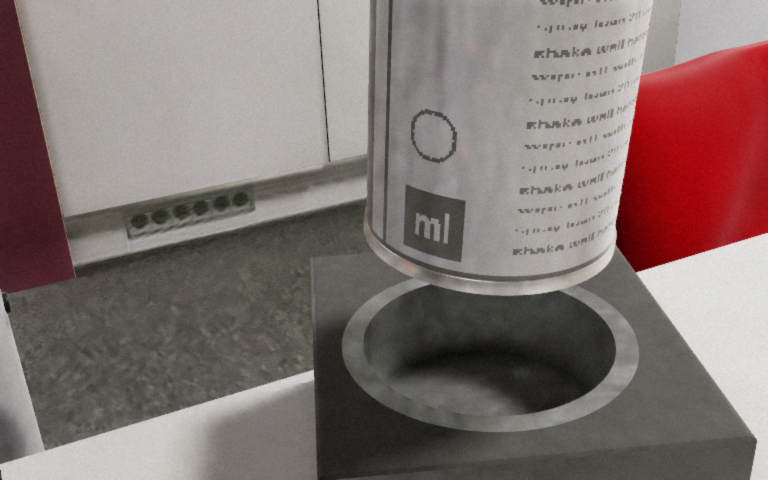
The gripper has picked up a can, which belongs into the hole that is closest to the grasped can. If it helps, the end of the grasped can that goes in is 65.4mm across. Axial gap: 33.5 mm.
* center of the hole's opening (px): [487, 338]
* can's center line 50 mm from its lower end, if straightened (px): [490, 40]

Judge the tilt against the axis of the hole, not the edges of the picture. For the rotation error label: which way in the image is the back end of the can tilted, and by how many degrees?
Right, 4°

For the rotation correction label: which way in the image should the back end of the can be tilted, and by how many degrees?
Left, 4°
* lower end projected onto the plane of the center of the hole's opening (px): [486, 336]
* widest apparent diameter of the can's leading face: 251 px
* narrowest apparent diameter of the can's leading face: 116 px
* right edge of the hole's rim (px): [615, 341]

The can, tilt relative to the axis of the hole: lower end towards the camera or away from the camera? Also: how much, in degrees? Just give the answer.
away, 2°

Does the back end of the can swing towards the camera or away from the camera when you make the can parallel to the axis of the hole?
away
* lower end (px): [487, 229]
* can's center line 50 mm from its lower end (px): [504, 42]
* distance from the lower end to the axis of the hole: 0.8 mm
